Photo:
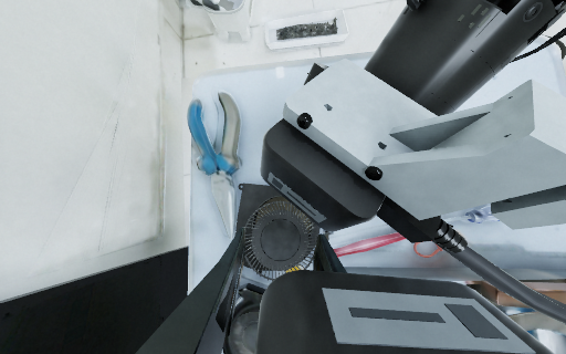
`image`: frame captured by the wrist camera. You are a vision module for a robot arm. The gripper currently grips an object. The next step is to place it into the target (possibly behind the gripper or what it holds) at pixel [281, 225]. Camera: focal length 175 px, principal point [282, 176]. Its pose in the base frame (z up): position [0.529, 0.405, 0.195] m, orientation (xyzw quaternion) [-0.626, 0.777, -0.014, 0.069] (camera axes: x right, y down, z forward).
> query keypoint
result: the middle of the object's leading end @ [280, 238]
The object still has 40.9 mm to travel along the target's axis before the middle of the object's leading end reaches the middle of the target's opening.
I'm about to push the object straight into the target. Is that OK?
No. Tilt the object's back end 9° left and 9° down in the image, pivoting on its leading end. Shift the object 2.6 mm left and 3.3 mm up in the image. Then slide it straight in.

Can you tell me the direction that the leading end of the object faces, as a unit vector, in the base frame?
[-0.13, 0.19, -0.97]

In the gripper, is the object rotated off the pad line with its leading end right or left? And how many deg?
Hard to tell from this view: somewhere between 25° left and 12° right. I'd look again from closer, or from another side.

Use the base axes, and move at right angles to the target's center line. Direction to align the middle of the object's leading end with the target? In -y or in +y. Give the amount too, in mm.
1.8 mm +y

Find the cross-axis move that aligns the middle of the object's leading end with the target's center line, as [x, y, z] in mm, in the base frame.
[3.8, 1.8, 0.0]

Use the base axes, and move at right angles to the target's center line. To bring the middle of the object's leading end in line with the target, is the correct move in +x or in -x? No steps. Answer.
+x

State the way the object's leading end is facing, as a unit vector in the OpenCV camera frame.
[-0.07, 0.27, 0.96]

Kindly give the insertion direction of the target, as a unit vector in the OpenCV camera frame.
[0.09, 0.11, 0.99]

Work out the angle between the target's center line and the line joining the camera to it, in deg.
11

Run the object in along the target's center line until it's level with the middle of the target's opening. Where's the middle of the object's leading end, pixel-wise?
[284, 229]

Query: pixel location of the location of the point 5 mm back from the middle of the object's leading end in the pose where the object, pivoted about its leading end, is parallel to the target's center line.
[279, 240]
